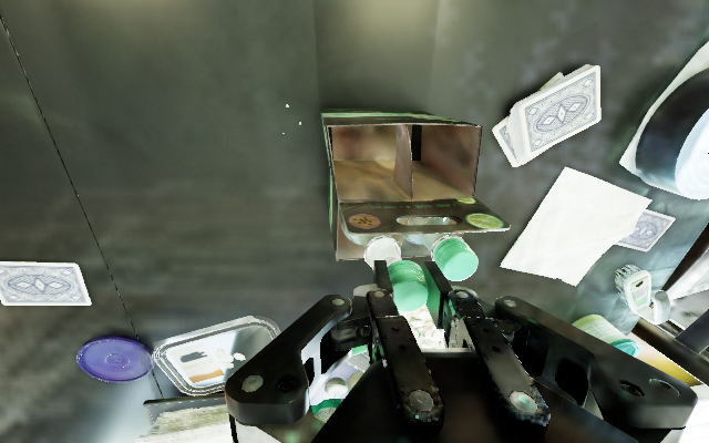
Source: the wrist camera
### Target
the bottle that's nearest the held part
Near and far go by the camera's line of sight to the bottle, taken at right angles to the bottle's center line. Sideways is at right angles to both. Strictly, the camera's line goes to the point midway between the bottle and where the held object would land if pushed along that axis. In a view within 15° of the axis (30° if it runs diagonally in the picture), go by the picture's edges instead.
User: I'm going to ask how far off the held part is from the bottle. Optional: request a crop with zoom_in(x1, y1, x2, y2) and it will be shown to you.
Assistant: zoom_in(340, 220, 460, 340)
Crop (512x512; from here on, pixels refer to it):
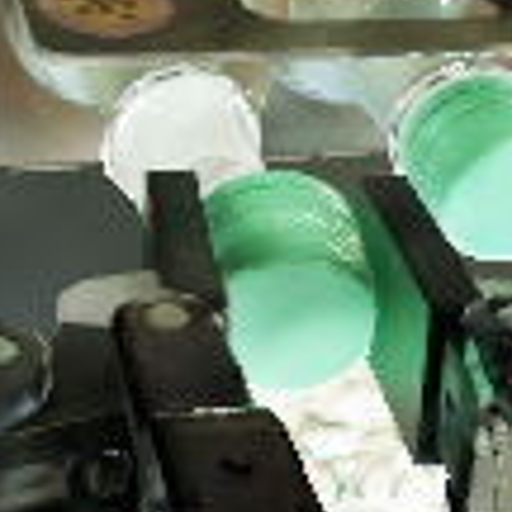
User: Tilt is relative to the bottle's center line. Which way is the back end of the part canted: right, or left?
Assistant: It's canted left.
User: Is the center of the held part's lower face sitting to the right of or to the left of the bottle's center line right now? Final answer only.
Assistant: right
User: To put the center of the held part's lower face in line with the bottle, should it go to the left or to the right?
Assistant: left
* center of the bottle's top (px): (209,202)
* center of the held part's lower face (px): (268,238)
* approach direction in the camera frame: [-0.16, -0.46, 0.87]
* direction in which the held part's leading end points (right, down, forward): [0.01, -0.49, 0.87]
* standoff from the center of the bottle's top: 12 mm
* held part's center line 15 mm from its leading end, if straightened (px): (302,309)
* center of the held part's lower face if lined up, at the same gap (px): (230,252)
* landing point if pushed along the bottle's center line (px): (244,189)
